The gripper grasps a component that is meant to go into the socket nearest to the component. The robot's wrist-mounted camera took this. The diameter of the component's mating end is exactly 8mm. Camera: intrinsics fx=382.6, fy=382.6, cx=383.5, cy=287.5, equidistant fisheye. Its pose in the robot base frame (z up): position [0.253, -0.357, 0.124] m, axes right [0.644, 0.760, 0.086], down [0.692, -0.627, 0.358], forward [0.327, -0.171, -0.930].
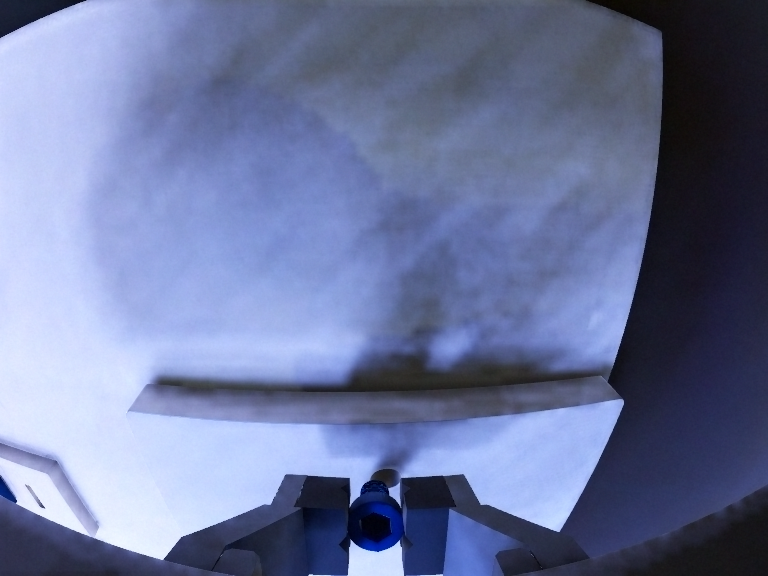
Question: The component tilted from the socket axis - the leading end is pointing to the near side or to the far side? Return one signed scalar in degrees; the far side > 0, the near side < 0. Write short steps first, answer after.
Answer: If it were straight, the component would be seen about 52° from end-on
It's seen about 17° from end-on
Its tail end leans 52 - 17 = 35° to the near side, so its leading end points to the far side
Answer: 35
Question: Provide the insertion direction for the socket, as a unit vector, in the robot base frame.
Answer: [0.00, 0.00, -1.00]
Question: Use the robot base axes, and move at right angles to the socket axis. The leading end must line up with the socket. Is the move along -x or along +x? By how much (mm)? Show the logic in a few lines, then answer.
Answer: Move right ≈ 3.7 mm, along [0.60, 0.80, 0.00]
Move to the far side ≈ -1.3 mm, along [0.80, -0.60, 0.00]
x: 3.7 × 0.6 + -1.3 × 0.8 = 1.2 mm
Answer: +x, 1.2 mm
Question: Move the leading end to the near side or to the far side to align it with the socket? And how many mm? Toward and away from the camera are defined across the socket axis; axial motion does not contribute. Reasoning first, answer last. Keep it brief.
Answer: Leading end at (374, 492), socket at (386, 479)
Gap along the axis ≈ 3.5 mm
Pushed straight in, it lands at (373, 483)
Its miss has a component of 2.8 px to the far side
Scale that way ≈ 2.13 px/mm
Offset = 2.8 / 2.13 = 1.3 mm
Answer: Near side, 1.3 mm
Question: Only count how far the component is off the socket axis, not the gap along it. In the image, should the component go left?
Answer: No
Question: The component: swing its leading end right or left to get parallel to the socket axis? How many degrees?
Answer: 0°
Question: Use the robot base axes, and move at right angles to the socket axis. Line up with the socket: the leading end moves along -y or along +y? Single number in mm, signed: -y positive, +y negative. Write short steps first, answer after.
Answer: Move right ≈ 3.7 mm, along [0.60, 0.80, 0.00]
Move to the far side ≈ -1.3 mm, along [0.80, -0.60, 0.00]
y: 3.7 × 0.8 + -1.3 × -0.6 = 3.7 mm
Answer: -3.7
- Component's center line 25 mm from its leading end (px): (375, 522)
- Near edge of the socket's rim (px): (385, 469)
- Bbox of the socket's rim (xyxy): [370, 469, 401, 488]
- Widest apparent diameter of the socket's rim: 31 px
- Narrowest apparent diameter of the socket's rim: 19 px
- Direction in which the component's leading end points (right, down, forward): [-0.03, 0.24, 0.97]
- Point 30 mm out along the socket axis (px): (397, 568)
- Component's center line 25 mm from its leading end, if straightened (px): (381, 567)
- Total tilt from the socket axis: 35°
